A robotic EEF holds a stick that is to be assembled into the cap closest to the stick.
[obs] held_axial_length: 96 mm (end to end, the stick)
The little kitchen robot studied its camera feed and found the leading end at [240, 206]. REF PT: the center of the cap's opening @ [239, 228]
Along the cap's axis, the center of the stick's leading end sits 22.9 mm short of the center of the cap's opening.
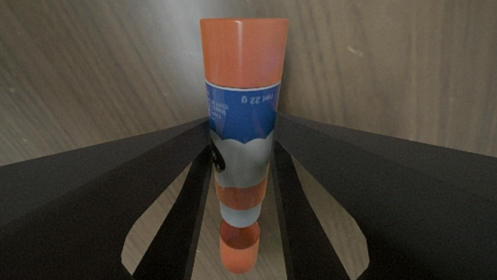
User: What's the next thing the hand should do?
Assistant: Swing the stick's back end 11.1 deg to the far side, pivoting on its leading end. Shift the stick 3.4 mm to the far side. Then slide it straight in.
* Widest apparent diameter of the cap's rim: 38 px
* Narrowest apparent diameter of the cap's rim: 35 px
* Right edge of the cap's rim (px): [258, 229]
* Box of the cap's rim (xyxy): [220, 212, 258, 248]
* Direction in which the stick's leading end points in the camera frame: [0.00, 0.85, 0.53]
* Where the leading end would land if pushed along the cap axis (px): [239, 233]
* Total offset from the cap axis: 3.4 mm
